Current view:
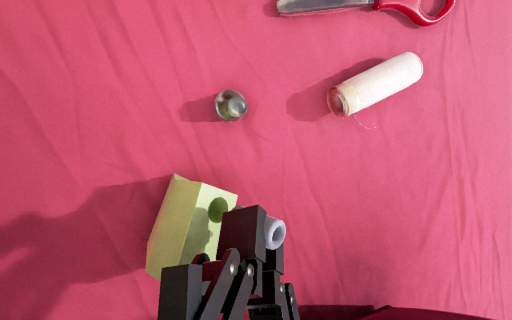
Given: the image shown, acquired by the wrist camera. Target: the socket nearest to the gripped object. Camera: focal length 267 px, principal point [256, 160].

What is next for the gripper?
Swing the gripped object's back end 7 degrees up in the image and 3 degrees towards the camera, pivoting on its leading end. Move the gripped object 2 mm up in the image and 2 mm away from the camera. Then guide it straight in.
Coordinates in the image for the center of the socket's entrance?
[218, 210]
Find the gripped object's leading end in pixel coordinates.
[236, 217]
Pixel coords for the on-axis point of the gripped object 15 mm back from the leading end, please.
[259, 227]
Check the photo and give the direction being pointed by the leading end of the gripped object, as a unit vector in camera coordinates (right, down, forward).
[-0.73, -0.14, 0.67]
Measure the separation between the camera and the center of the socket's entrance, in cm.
14.2 cm
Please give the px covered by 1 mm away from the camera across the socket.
1.5
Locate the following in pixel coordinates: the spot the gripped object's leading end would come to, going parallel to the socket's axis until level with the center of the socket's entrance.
[214, 212]
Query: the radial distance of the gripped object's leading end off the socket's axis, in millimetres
3
